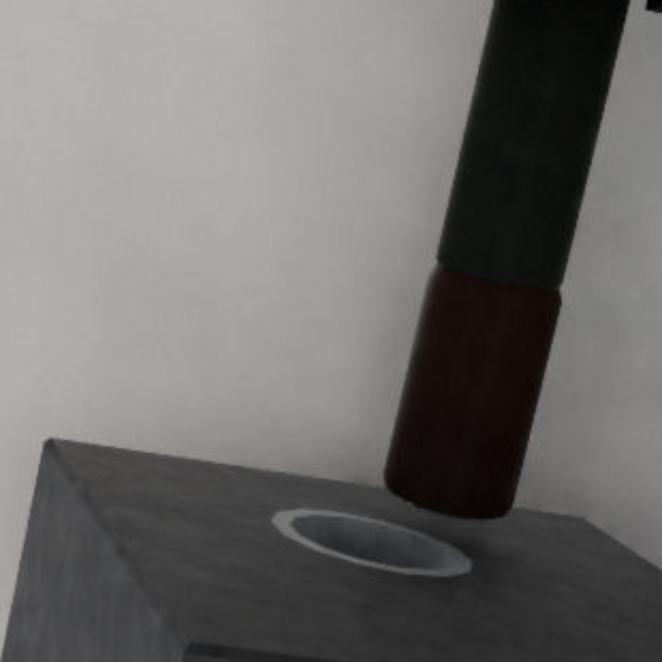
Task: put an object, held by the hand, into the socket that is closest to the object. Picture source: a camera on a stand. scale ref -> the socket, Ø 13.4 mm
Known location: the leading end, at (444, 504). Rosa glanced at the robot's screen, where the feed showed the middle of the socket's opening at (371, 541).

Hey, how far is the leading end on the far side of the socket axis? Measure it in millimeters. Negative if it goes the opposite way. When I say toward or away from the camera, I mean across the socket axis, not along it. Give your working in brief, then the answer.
Leading end at (444, 504), socket at (371, 541)
Gap along the axis ≈ 2.6 mm
Pushed straight in, it lands at (437, 533)
Its miss has a component of 23.3 px away from the camera
Scale that way ≈ 2.74 px/mm
Offset = 23.3 / 2.74 = 8.5 mm
Answer: 8.5

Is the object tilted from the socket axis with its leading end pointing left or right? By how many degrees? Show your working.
Leading end at (444, 504)
30 mm back along its center line: (525, 155)
If it were straight, that would be at (527, 155)
The difference has a component of 1.7 px left
At about 12.55 px/mm, that's 1.7 / 12.55 = 0.1 mm
Its rear end leans asin(0.1 / 30) = 0° that way
Answer: 0 degrees

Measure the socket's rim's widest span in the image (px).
167 px

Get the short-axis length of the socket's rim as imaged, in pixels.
38 px

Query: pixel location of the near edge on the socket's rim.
(365, 560)

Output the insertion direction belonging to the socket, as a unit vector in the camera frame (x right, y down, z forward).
[-0.19, 0.97, 0.17]
